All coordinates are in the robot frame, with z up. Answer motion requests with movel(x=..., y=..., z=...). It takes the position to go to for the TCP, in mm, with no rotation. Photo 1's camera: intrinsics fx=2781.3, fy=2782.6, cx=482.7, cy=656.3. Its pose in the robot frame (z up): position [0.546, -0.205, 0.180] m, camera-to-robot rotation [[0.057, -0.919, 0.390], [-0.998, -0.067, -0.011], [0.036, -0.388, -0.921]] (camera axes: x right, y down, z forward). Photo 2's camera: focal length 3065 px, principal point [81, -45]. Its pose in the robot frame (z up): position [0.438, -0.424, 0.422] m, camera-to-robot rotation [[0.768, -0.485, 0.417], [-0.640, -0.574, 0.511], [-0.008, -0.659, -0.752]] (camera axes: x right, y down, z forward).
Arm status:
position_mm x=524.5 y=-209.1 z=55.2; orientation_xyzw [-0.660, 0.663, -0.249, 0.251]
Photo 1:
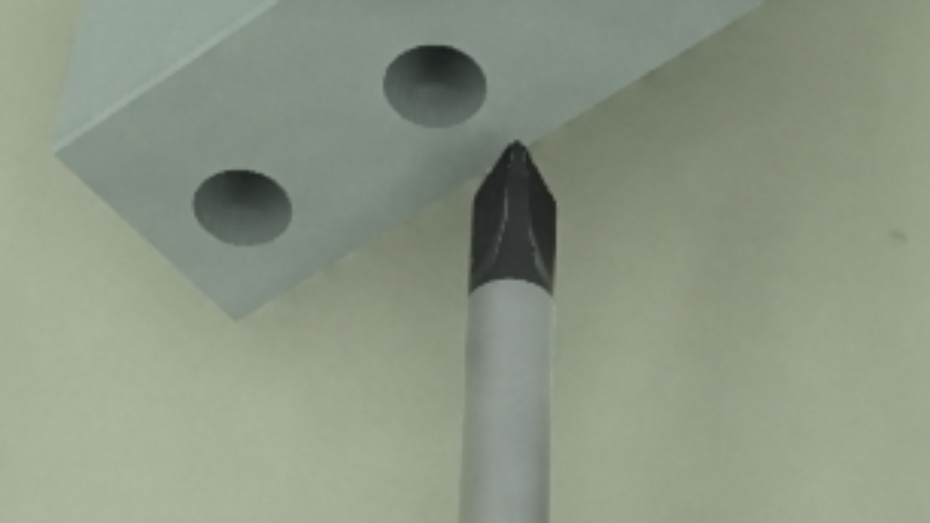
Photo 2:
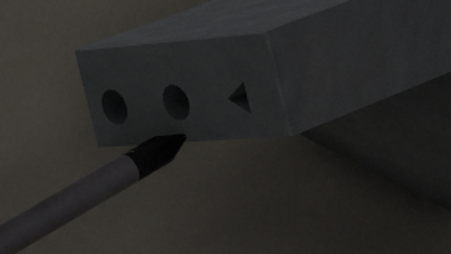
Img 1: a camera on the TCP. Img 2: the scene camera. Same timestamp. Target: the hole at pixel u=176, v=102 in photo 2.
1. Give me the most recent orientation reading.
[-0.660, 0.663, -0.249, 0.251]

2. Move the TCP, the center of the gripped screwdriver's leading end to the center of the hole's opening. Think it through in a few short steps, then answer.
Now at x=524.5 y=-209.1 z=55.2
Move by x=2.5 y=4.9 z=1.7
x: 524.5 + 2.5 = 527.0
y: -209.1 + 4.9 = -204.2
z: 55.2 + 1.7 = 56.9
Answer: movel(x=527.0, y=-204.2, z=56.9)
